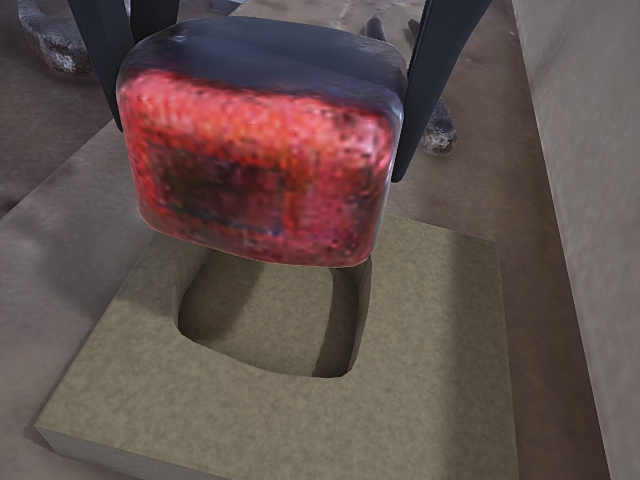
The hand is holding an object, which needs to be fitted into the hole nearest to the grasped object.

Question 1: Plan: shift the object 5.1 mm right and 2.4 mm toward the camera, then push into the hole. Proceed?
Not yet. Swing the object's top 4° right and 9° toward the camera, pivoting on its bottom. Then make that move, and slide it straight in.
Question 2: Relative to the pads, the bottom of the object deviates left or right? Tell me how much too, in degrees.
right, 1°
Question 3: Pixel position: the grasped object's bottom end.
(273, 191)
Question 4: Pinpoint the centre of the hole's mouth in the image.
(278, 281)
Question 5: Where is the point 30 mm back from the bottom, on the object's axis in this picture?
(275, 81)
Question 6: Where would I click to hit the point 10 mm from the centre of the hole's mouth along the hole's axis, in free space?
(281, 263)
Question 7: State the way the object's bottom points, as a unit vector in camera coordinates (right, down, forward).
[-0.08, 0.77, 0.63]
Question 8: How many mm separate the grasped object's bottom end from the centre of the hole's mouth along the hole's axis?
37.7 mm
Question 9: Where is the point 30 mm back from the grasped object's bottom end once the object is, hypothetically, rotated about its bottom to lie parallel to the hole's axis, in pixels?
(284, 91)
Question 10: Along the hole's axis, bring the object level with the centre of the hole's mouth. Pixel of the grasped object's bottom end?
(264, 274)
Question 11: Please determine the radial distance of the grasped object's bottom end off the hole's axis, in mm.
5.7 mm
